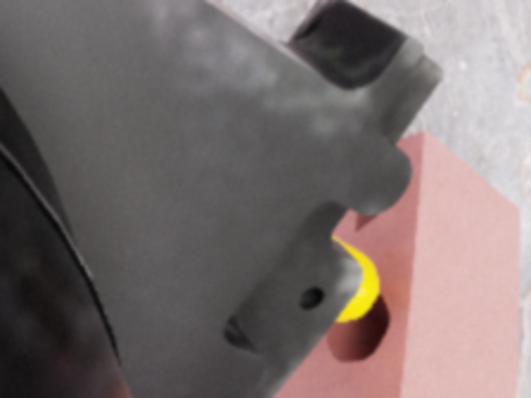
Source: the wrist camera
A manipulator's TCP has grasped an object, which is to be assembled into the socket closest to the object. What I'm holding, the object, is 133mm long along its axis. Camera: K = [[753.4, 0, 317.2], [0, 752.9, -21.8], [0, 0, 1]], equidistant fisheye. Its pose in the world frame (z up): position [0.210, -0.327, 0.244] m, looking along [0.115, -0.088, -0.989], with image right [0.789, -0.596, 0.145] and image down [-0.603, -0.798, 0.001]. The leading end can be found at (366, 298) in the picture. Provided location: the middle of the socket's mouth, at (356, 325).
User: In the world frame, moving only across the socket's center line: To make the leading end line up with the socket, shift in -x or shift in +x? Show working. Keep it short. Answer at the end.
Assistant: Move down in the image ≈ 6.5 mm, along [-0.90, -0.33, 0.28]
Move away from the camera ≈ 0.1 mm, along [-0.39, 0.30, -0.87]
x: 6.5 × -0.9 + 0.1 × -0.39 = -5.9 mm
Final answer: -x
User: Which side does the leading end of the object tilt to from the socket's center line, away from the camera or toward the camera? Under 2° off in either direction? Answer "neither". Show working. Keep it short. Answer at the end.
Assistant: If it were straight, the object would be seen about 43° from end-on
It's seen about 57° from end-on
Its tail end leans 57 - 43 = 14° away from the camera, so its leading end points toward the camera
Final answer: Toward
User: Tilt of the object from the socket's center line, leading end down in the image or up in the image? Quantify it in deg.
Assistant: Down, 1°
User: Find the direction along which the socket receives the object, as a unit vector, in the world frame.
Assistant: [0.21, -0.90, -0.39]
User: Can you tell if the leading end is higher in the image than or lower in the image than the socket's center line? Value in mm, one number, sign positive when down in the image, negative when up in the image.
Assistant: -6.5
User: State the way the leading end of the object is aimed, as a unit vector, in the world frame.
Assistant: [0.28, -0.94, -0.18]
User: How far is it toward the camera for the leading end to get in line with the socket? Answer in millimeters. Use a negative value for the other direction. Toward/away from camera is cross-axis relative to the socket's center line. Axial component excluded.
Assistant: -0.1
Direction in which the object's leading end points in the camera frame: [0.76, 0.59, 0.29]
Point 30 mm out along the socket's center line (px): (265, 280)
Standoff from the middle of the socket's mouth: 1.6 mm
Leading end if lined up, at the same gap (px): (352, 323)
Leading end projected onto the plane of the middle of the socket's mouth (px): (370, 300)
